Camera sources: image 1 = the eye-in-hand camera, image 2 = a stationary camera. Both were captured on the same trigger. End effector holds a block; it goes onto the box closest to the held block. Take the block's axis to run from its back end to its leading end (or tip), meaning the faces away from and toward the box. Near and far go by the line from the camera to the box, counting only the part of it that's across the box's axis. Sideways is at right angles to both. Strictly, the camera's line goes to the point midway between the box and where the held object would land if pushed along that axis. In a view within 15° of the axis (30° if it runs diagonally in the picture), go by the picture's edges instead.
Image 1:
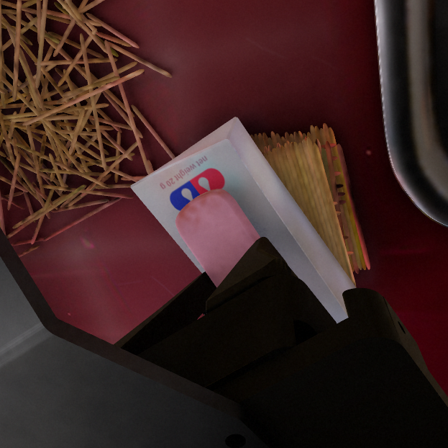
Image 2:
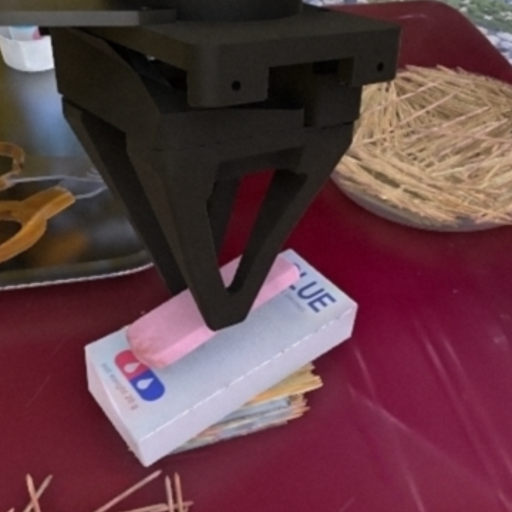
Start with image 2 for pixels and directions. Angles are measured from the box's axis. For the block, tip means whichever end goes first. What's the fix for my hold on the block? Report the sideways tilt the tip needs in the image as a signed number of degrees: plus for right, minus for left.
-13°
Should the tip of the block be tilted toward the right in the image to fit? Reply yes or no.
no
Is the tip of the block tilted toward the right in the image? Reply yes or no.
yes
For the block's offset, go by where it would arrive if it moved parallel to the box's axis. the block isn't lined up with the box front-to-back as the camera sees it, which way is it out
back, away from the camera
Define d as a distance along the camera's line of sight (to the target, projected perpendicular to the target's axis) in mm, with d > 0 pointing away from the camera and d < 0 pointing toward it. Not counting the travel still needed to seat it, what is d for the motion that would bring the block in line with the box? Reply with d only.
-0.6
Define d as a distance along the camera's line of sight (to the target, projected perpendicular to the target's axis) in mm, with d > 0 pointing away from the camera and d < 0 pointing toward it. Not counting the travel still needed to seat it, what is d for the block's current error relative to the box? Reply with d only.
0.6
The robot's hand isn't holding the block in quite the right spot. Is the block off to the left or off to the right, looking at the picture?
It's off to the left.
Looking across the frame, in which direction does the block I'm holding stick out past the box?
To the left.
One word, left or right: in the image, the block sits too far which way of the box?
left
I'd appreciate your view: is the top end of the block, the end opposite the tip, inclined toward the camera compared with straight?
No
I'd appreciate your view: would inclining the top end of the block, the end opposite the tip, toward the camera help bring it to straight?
Yes
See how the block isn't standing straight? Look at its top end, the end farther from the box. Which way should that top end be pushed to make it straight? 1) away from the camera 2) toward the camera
2
